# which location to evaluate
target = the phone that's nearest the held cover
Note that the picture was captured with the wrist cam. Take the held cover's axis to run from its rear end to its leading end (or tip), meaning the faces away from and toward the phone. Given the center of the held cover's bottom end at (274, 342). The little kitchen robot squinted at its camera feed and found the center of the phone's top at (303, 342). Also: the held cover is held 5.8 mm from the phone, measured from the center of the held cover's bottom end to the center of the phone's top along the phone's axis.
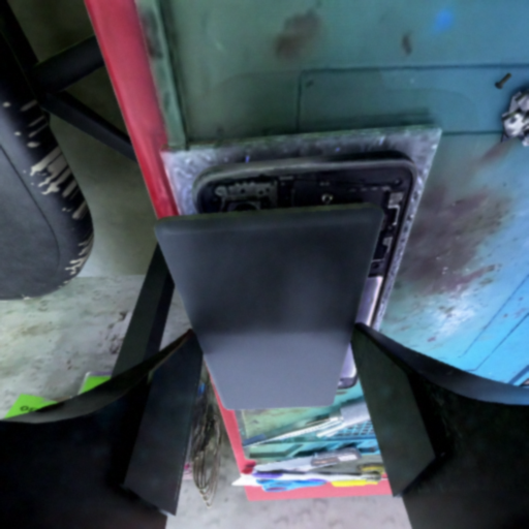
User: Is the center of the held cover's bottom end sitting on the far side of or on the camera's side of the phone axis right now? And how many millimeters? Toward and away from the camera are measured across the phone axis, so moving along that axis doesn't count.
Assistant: Camera's side, 11 mm
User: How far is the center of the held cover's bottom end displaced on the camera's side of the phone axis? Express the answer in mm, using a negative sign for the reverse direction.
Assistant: 11
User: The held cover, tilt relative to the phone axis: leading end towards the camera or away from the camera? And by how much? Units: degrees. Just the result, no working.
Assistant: Towards, 1.3 degrees
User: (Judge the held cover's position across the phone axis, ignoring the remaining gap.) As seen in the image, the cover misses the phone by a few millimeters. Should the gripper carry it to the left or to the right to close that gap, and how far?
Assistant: To the right, 14 mm
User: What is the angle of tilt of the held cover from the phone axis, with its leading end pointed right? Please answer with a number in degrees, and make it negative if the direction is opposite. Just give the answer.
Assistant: 1.1
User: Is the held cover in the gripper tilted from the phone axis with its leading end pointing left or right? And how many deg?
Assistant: Right, 1.1 degrees
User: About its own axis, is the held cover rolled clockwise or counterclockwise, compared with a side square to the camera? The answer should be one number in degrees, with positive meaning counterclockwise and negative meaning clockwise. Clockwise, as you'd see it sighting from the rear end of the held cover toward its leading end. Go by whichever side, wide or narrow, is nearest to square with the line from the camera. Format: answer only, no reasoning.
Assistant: 0.5
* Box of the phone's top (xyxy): [226, 276, 385, 385]
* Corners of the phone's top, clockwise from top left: (226, 288), (385, 276), (356, 378), (249, 385)
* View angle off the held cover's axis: 59.4 degrees
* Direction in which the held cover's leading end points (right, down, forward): [-0.02, -0.71, 0.71]
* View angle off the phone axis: 58.4 degrees
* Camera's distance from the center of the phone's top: 16.5 cm
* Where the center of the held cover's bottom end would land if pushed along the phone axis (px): (273, 332)
